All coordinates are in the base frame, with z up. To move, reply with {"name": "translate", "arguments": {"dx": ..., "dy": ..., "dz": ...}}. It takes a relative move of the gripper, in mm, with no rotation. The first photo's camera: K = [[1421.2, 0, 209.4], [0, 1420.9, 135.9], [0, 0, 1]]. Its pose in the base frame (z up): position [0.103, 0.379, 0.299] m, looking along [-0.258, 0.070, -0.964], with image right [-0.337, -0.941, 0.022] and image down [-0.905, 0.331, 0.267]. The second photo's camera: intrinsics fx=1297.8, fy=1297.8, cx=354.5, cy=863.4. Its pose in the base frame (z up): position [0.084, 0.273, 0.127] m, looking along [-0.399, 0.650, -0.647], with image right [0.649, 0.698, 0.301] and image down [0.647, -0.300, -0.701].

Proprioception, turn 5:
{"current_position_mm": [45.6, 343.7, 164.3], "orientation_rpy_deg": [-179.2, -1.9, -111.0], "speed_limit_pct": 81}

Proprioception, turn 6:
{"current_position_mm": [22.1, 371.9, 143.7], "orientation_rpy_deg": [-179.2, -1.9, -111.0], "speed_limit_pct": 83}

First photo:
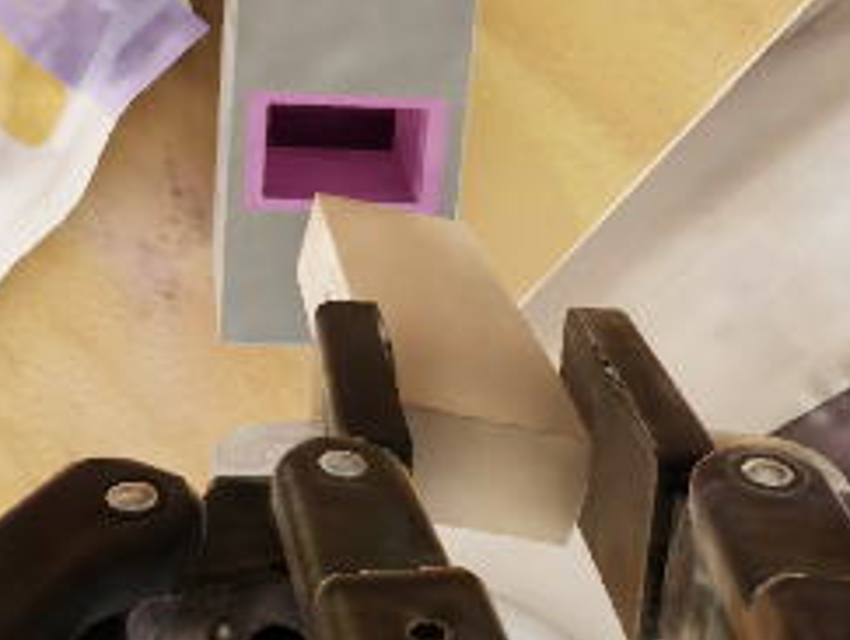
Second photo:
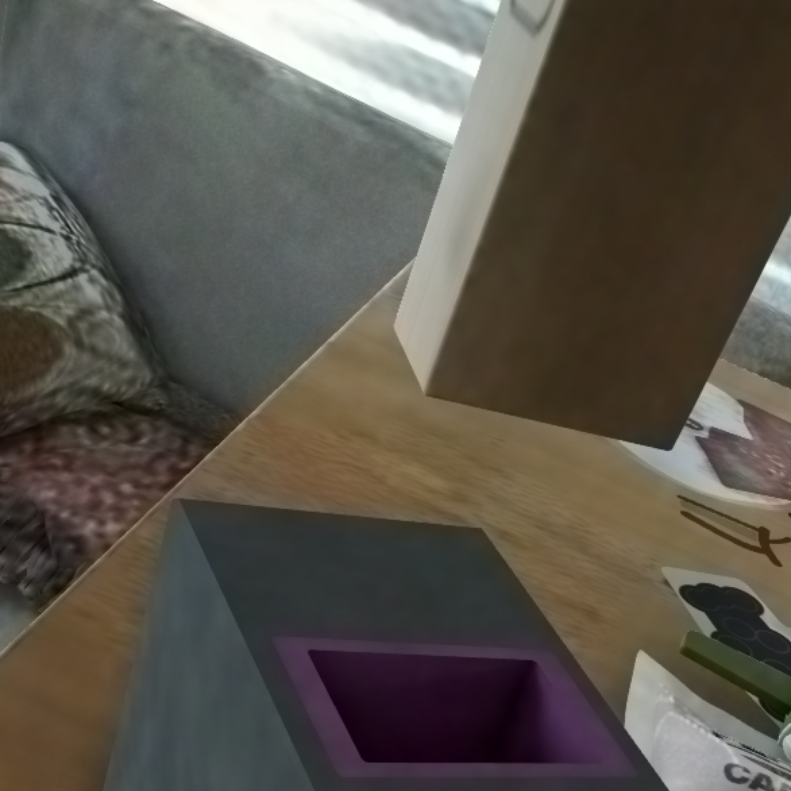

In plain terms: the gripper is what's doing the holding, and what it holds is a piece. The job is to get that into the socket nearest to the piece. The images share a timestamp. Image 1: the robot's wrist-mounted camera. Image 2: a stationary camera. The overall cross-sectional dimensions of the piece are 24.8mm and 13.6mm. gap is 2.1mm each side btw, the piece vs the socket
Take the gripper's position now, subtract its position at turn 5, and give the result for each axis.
[-23.5, 28.2, -20.6]
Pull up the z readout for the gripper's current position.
143.7 mm
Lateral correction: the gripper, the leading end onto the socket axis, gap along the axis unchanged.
{"name": "translate", "arguments": {"dx": 6.5, "dy": 0.1, "dz": 0.0}}
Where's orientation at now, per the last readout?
[-179.2, -1.9, -111.0]
